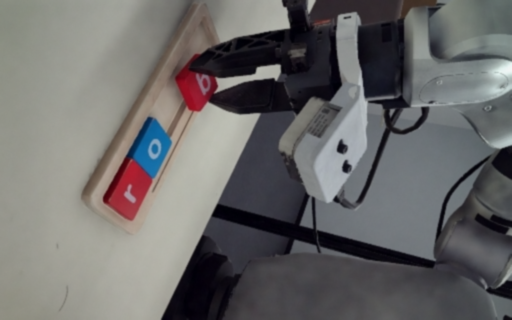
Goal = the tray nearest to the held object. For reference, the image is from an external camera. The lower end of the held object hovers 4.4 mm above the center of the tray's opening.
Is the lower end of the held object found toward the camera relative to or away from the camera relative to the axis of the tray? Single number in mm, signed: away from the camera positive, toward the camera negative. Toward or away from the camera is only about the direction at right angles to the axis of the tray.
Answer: 2.1
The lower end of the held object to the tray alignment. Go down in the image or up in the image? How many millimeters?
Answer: Up, 3.7 mm
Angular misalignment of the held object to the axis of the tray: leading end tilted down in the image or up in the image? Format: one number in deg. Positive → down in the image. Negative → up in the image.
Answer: 2
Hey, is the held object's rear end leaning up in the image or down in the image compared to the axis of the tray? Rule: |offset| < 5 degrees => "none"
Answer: none
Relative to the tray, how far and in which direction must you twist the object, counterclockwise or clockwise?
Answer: Twist it 11° counterclockwise.
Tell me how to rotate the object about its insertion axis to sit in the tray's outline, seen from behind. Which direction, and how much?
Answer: Counterclockwise, 11 degrees
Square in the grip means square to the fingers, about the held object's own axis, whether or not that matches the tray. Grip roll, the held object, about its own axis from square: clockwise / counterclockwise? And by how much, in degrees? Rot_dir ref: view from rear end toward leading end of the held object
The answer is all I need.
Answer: Clockwise, 9 degrees
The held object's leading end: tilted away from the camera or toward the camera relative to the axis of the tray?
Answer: Away
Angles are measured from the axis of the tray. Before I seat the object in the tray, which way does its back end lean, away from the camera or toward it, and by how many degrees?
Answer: Toward the camera, by 6 degrees.
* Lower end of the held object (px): [192, 82]
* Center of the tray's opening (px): [186, 76]
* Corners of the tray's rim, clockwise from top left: [204, 13], [217, 45], [168, 141], [148, 115]
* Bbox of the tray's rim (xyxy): [148, 13, 217, 141]
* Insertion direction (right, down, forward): [-0.92, -0.20, 0.33]
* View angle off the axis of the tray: 59 degrees
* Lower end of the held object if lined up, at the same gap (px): [191, 77]
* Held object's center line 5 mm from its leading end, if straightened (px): [198, 83]
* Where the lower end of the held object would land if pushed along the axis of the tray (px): [187, 81]
